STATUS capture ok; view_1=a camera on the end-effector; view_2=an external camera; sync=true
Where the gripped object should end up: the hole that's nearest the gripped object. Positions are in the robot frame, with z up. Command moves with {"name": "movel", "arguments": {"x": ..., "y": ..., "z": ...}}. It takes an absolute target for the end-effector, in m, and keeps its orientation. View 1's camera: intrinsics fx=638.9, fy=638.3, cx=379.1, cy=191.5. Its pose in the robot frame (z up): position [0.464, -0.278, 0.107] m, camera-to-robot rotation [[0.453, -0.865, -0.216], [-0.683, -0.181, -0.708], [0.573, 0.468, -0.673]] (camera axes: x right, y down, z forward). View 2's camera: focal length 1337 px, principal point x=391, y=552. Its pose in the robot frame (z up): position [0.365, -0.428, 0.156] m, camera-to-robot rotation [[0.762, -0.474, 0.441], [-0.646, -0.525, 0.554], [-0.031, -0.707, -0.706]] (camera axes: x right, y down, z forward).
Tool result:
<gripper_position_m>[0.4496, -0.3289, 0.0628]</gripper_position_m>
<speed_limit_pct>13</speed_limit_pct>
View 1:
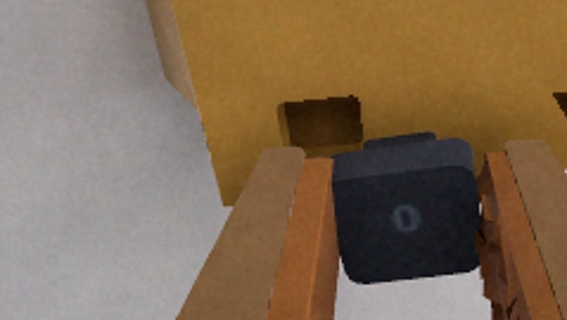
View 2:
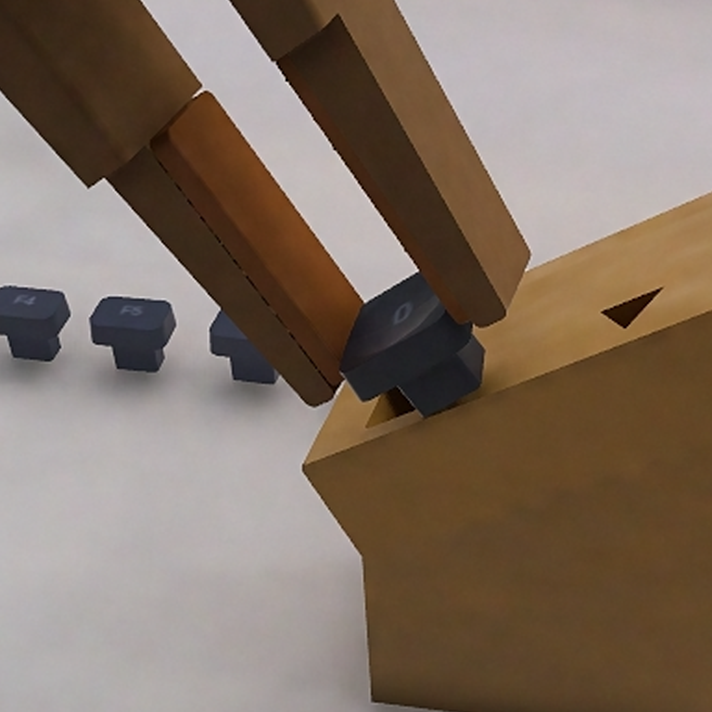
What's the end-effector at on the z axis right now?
0.0628 m
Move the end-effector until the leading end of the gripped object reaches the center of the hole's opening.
{"name": "movel", "arguments": {"x": 0.4483, "y": -0.3209, "z": 0.0565}}
